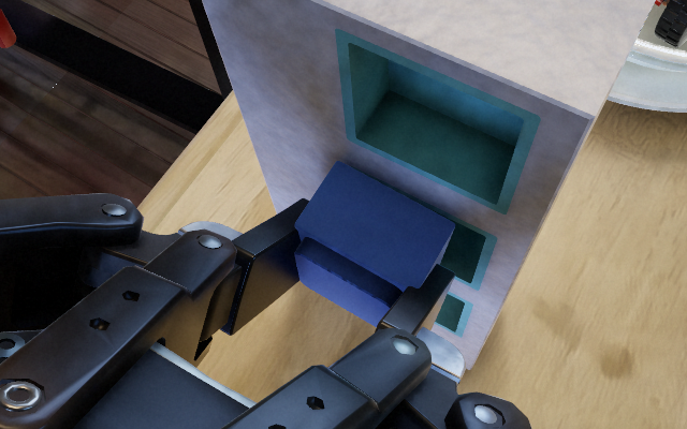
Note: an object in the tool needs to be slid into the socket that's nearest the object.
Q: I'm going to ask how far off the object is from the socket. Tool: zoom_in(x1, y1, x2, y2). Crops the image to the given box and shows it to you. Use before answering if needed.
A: zoom_in(210, 60, 490, 340)
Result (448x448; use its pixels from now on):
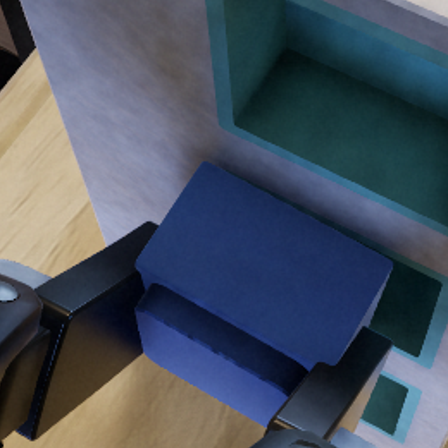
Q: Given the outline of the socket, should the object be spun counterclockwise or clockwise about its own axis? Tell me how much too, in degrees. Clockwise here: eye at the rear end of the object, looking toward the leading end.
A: counterclockwise, 4 degrees
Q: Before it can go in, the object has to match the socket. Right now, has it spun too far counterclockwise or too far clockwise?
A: clockwise
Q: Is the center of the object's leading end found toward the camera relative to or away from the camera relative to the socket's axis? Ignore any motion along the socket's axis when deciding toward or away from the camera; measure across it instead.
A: toward
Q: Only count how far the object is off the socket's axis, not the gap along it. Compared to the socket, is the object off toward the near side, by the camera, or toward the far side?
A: Toward the near side, 1.7 mm.
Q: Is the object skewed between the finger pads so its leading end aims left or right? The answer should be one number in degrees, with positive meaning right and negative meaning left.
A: 1
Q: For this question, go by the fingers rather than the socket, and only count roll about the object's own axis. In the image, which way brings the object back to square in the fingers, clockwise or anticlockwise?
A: anticlockwise
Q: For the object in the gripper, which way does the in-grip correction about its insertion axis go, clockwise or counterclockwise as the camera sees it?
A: counterclockwise
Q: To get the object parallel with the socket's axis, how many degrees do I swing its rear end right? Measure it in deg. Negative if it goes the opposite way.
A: 0
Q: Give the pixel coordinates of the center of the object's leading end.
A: (291, 248)
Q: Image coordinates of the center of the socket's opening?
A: (334, 276)
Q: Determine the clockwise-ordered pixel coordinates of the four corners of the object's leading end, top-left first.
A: (203, 157), (395, 261), (368, 328), (205, 238)
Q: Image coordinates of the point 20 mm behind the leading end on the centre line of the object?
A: (225, 354)
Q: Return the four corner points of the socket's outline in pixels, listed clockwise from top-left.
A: (238, 182), (443, 282), (418, 358), (246, 270)
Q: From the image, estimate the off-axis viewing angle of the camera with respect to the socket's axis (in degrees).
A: 69 degrees
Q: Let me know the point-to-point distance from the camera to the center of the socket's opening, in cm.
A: 18.0 cm
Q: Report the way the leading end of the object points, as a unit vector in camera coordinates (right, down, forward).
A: [0.51, -0.80, 0.31]
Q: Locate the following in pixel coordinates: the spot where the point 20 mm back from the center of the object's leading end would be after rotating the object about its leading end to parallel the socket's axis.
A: (226, 354)
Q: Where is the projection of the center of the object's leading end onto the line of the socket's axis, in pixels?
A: (333, 277)
